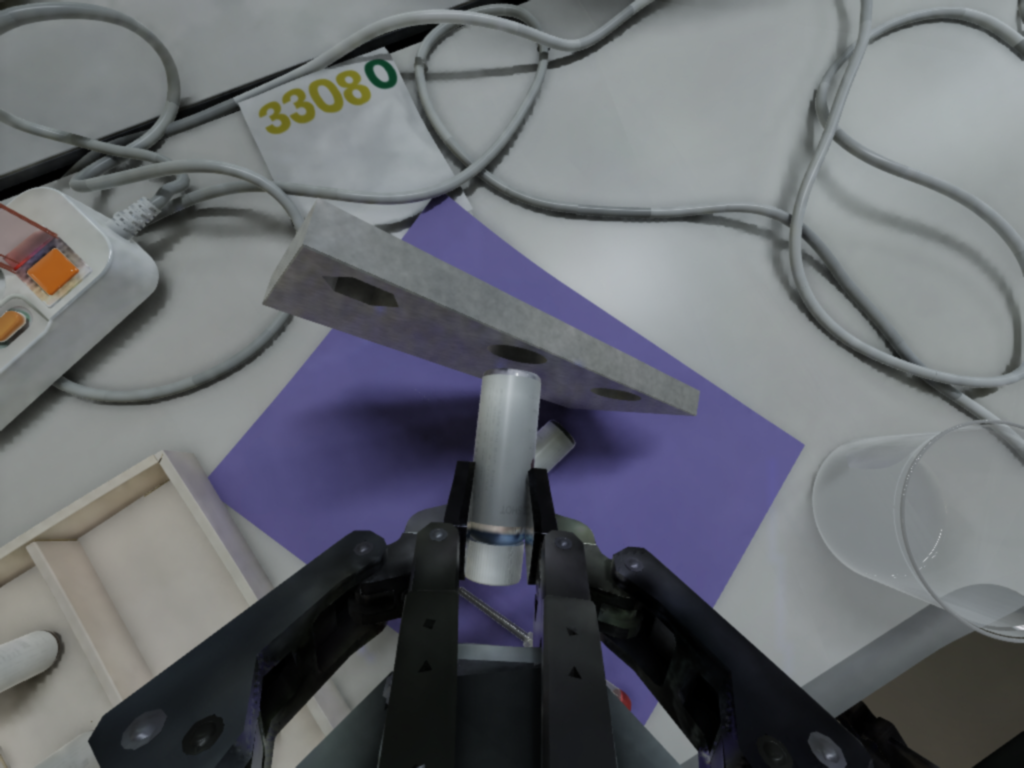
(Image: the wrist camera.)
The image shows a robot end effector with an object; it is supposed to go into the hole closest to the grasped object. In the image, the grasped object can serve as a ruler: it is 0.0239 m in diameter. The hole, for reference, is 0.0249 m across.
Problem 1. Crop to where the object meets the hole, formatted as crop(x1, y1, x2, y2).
crop(320, 250, 700, 630)
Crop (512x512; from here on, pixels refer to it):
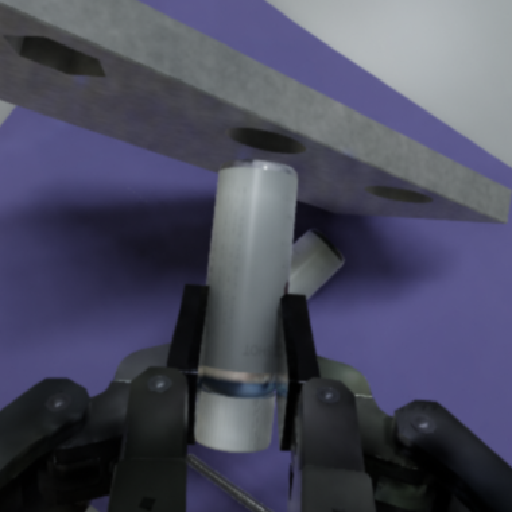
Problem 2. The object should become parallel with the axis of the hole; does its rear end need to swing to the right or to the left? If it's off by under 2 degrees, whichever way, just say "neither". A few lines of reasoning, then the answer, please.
Leading end at (259, 167)
50 mm back along its center line: (242, 338)
If it were straight, that would be at (222, 334)
The difference has a component of 20.4 px to the right
At about 3.5 px/mm, that's 20.4 / 3.5 = 5.8 mm
Its rear end leans asin(5.8 / 50) = 7° that way, so its leading end points to the left
So: left
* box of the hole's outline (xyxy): [224, 127, 305, 153]
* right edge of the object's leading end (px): (297, 171)
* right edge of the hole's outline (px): (305, 150)
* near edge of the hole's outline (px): (267, 131)
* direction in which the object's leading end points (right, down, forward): [0.10, -0.98, 0.19]
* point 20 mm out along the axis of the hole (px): (251, 205)
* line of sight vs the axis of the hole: 76 degrees
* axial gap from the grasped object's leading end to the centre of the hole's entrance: 8.1 mm
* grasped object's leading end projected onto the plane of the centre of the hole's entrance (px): (264, 141)
